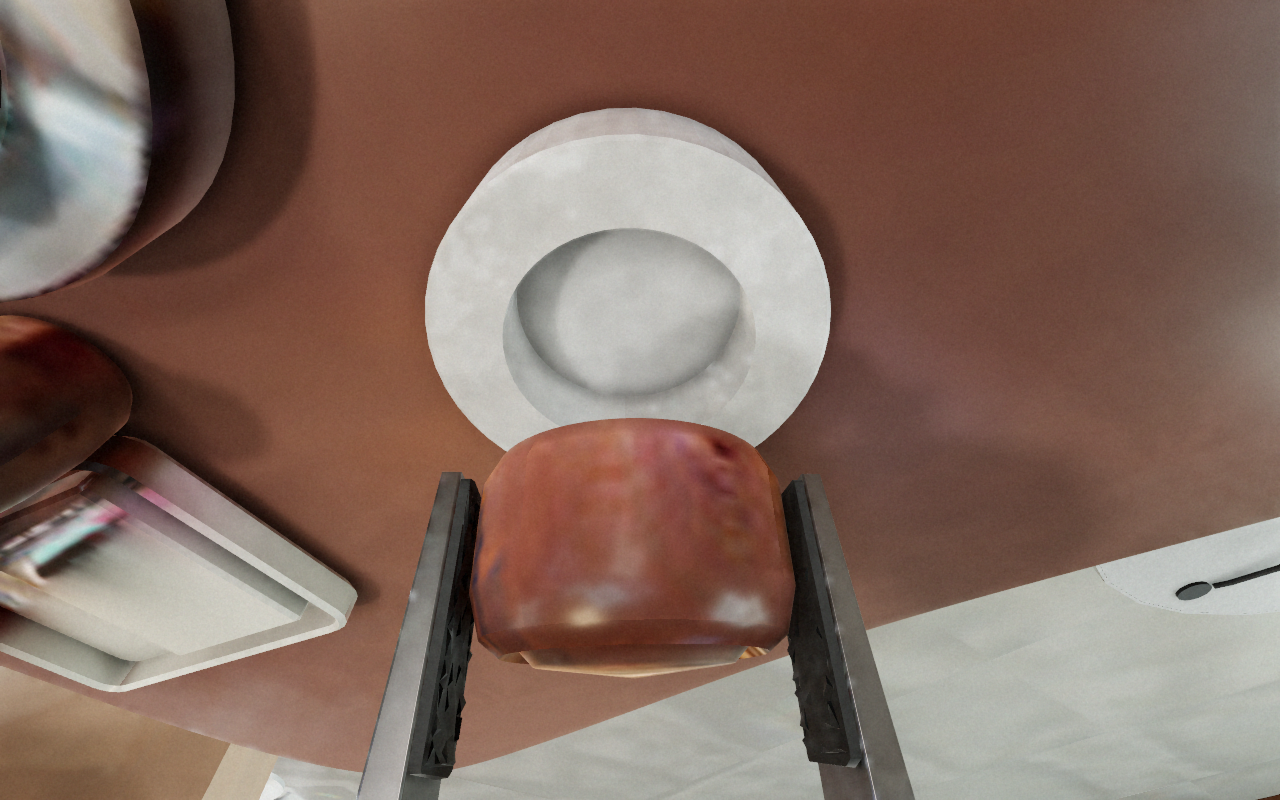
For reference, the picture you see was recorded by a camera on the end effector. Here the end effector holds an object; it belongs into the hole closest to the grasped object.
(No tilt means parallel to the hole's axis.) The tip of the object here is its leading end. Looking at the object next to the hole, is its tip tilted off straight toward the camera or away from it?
Its tip is tilted off toward the camera.

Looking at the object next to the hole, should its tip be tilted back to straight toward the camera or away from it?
Its tip should be tilted back away from the camera.

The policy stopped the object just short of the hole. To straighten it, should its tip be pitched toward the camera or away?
Its tip should be pitched away from the camera.

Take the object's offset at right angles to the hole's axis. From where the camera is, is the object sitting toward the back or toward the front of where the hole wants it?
back

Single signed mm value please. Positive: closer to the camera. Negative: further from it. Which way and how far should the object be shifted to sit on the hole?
9.7

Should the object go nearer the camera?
Yes
